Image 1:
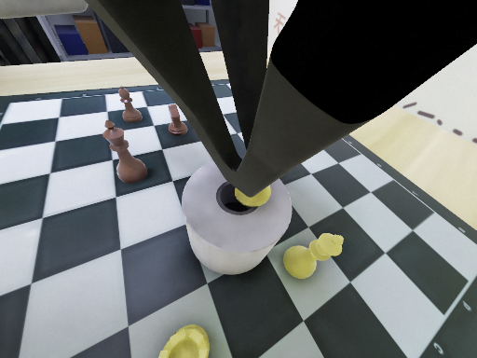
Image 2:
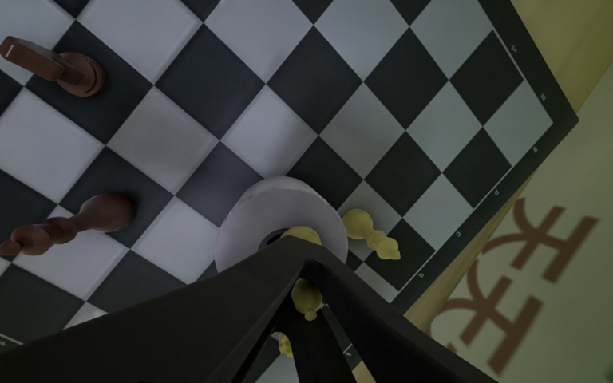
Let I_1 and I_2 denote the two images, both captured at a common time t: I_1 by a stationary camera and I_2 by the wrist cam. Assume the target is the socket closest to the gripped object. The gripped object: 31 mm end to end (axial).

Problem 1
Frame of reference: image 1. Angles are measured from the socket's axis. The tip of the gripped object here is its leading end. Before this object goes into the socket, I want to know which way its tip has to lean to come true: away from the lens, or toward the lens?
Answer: Toward the lens
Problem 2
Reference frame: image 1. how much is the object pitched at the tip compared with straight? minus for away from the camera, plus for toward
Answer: -5°
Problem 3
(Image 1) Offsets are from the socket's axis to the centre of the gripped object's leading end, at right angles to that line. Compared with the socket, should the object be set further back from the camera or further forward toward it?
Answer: Further forward
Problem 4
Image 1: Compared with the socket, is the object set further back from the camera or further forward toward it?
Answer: Further back
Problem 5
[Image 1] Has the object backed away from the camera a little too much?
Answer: Yes
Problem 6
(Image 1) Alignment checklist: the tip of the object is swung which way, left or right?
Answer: right
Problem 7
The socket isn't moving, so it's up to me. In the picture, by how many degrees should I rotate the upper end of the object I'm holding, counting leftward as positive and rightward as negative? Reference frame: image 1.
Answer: -4°
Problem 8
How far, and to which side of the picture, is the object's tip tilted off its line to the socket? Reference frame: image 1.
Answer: 4° to the right
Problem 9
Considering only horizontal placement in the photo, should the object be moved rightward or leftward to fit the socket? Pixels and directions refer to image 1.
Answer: It should be moved leftward.
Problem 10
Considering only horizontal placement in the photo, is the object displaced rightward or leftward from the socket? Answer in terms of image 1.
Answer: It's displaced rightward.
